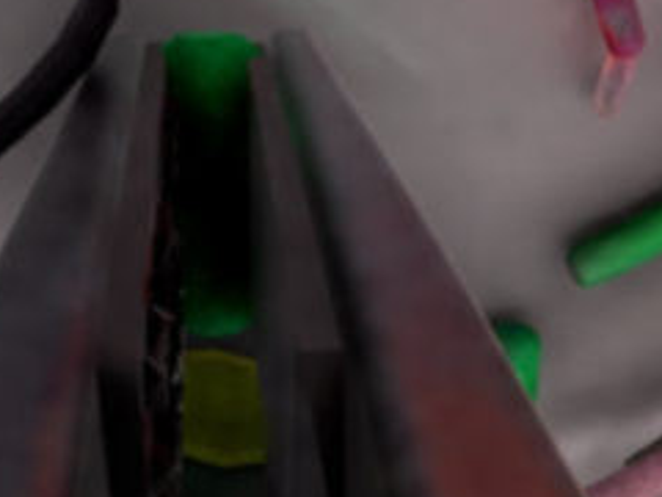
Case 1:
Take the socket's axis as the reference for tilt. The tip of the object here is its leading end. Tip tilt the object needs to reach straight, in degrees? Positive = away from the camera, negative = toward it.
+6°
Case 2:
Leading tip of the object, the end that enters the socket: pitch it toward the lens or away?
Away
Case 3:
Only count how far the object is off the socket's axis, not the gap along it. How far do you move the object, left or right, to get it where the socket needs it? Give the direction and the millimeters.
2 mm right
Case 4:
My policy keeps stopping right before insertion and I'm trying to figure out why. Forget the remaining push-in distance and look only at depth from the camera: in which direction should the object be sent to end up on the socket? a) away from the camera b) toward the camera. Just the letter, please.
b
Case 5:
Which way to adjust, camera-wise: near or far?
Near.
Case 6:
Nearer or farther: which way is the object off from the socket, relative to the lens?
Farther
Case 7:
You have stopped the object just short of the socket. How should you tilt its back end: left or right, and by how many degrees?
Right, 10°
